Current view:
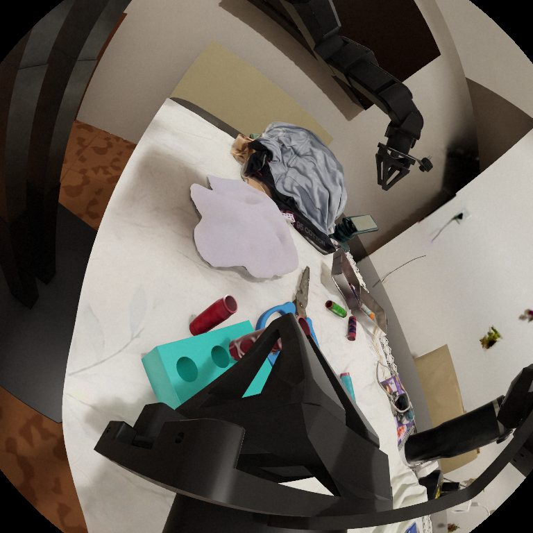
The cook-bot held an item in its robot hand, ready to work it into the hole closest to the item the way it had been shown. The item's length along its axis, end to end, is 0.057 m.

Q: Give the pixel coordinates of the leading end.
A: (235, 350)
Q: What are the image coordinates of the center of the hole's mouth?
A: (220, 356)
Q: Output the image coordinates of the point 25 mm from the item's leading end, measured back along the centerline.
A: (261, 342)
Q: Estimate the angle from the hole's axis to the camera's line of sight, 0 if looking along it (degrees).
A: 36
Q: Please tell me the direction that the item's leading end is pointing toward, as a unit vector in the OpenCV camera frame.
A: [-0.74, 0.43, 0.52]
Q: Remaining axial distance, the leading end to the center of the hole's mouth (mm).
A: 10 mm
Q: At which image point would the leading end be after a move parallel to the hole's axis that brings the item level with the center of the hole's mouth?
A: (227, 354)
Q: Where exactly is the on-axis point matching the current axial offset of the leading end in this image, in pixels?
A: (228, 353)
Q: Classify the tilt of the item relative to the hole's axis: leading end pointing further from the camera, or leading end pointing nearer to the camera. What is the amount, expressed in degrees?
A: 3° nearer
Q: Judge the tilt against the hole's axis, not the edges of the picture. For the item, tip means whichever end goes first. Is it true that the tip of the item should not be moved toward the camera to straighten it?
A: Yes
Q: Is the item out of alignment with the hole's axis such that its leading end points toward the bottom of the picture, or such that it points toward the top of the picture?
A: up
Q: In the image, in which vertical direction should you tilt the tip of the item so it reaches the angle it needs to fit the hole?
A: Down
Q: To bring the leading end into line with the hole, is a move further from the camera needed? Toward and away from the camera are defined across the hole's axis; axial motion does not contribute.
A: no
